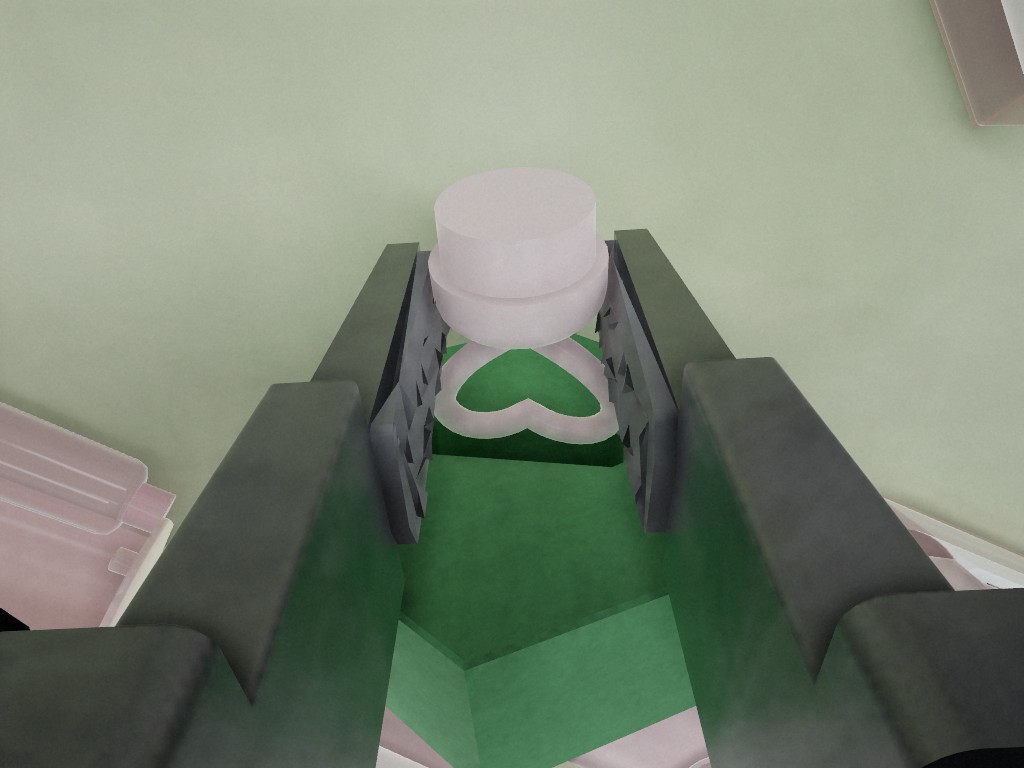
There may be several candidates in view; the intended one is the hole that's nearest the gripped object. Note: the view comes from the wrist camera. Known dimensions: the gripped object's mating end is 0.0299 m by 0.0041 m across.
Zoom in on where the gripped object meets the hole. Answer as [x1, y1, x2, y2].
[330, 10, 800, 480]
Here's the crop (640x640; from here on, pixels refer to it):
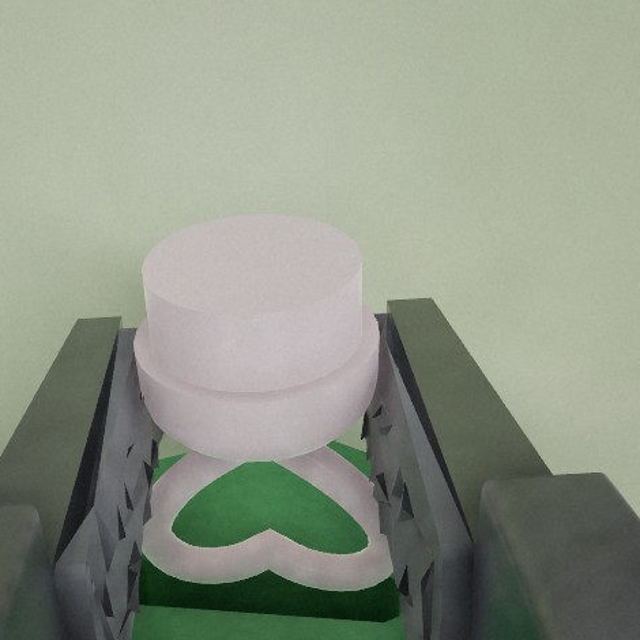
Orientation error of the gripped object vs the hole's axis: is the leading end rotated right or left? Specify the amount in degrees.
right, 0.6°
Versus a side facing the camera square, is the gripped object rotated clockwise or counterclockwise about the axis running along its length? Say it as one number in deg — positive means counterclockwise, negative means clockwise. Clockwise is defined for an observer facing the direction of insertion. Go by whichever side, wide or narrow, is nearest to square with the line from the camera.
-9.2
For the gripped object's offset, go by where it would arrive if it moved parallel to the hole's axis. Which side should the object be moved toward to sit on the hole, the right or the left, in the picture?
left
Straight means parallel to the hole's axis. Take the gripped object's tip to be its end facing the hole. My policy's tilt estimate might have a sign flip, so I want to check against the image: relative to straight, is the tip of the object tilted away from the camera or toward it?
The tip is tilted away from the camera.
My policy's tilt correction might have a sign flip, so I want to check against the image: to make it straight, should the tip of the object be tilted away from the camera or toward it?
The tip should be tilted toward the camera.
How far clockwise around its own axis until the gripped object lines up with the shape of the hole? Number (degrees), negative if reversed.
+1.4
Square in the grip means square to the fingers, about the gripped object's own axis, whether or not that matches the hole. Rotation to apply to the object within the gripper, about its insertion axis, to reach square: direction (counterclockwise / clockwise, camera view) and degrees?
counterclockwise, 8.6°
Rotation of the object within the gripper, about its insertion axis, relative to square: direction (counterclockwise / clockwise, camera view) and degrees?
clockwise, 8.6°
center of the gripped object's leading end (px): (271, 581)
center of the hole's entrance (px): (256, 589)
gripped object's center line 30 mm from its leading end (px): (257, 355)
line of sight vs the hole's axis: 49.7°
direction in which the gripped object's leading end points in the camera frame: [0.06, 0.75, 0.66]
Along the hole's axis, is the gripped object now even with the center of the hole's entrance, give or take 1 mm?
yes
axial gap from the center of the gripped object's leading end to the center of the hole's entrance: 0.6 mm
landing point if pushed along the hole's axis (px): (271, 585)
